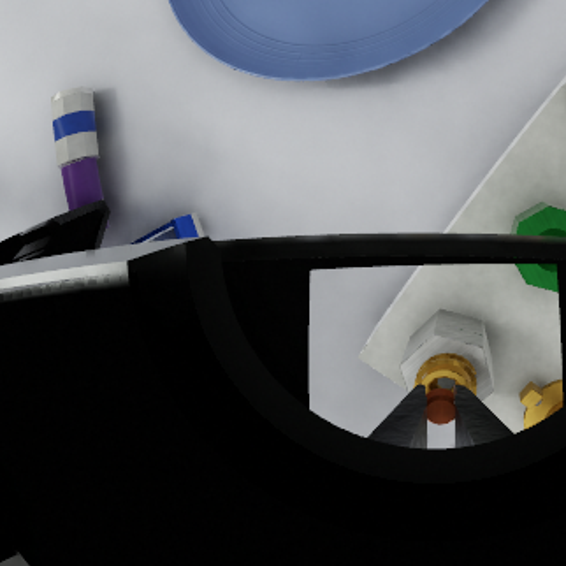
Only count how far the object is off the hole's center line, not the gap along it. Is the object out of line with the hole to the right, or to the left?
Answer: left
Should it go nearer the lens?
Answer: No
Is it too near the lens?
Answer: Yes
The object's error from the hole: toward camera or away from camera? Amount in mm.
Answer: Toward camera, 3.8 mm.
